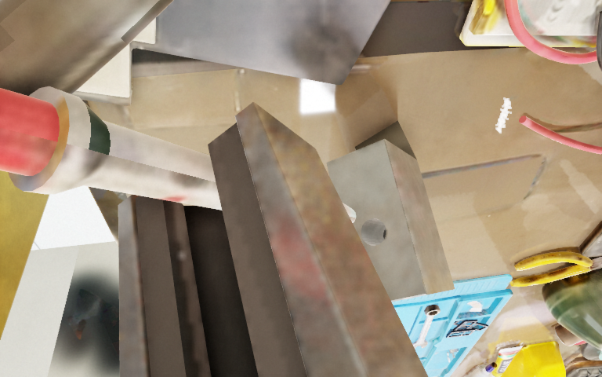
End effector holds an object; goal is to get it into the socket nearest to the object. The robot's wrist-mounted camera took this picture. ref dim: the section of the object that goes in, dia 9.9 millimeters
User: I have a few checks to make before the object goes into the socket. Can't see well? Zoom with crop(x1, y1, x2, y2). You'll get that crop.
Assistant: crop(320, 200, 420, 300)
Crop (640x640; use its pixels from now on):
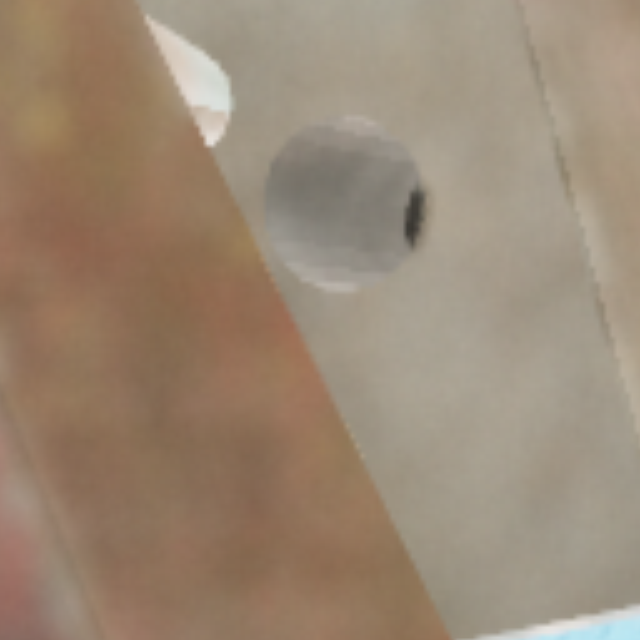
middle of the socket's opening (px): (342, 203)
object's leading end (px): (179, 103)
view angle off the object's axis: 23°
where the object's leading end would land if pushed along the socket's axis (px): (378, 145)
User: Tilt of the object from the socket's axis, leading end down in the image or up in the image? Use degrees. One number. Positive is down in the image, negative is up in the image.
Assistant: 1
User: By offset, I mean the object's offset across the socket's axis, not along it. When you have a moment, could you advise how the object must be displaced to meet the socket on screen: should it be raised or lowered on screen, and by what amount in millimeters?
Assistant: Lowered, 4.0 mm
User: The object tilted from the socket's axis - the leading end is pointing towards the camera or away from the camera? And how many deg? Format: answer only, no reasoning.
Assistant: away, 4°
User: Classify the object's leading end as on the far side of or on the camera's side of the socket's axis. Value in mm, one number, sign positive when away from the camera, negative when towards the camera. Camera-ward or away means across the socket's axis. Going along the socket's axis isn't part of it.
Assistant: -1.7
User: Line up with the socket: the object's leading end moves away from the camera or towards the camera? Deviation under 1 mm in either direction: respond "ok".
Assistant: away
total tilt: 4°
